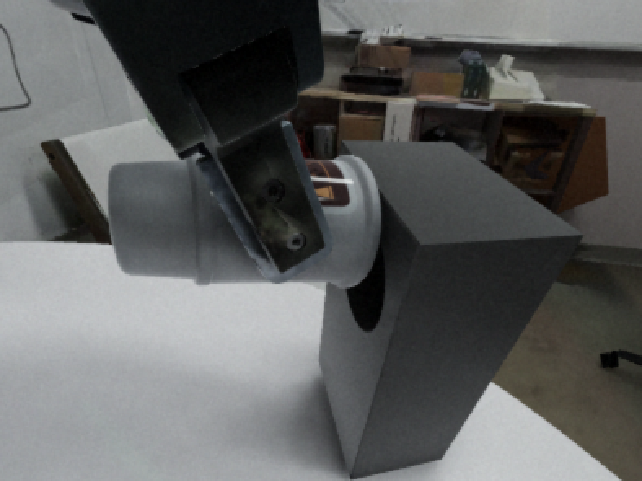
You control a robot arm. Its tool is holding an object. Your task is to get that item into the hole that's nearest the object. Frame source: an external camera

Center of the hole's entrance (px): [360, 270]
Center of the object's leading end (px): [347, 223]
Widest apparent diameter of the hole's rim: 125 px
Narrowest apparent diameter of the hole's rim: 40 px
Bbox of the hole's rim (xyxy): [343, 207, 384, 332]
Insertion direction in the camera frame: [0.97, -0.09, 0.25]
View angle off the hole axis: 71 degrees
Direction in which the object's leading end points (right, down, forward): [0.90, -0.09, 0.43]
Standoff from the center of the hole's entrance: 4.8 mm
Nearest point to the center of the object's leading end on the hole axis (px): [348, 271]
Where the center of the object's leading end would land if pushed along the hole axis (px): [360, 223]

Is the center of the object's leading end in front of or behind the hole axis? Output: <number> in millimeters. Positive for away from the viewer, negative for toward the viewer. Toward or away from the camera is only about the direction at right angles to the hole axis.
-2.4

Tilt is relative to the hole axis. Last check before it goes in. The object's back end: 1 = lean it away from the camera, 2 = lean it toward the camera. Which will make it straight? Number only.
1

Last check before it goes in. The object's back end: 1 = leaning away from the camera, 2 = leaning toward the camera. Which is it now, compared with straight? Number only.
2
